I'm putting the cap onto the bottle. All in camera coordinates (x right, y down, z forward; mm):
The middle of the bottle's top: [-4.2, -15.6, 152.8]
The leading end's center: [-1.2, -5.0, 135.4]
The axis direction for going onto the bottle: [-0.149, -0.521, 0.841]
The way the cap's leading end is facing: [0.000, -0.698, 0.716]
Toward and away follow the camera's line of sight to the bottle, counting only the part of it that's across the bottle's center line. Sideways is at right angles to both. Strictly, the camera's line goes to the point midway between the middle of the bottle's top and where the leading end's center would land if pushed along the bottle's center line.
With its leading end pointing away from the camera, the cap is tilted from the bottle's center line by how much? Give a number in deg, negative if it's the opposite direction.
-10

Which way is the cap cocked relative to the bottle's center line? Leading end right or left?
right

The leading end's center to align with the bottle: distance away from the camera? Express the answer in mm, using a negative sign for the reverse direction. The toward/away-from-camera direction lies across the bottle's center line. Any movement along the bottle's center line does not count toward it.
+0.1
